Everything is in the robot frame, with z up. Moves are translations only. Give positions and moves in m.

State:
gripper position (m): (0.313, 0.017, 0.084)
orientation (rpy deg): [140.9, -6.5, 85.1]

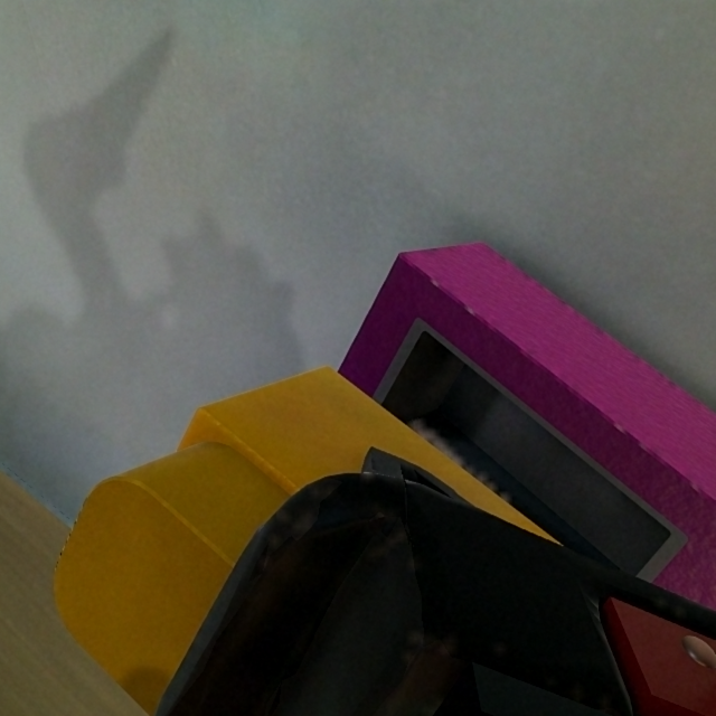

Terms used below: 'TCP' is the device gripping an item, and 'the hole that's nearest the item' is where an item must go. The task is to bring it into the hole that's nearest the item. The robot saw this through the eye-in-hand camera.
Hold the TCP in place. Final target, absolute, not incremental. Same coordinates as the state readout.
(0.313, 0.017, 0.084)

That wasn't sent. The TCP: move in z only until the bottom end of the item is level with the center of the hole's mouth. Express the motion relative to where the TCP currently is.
(0.000, 0.000, -0.033)

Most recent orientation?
[140.9, -6.5, 85.1]
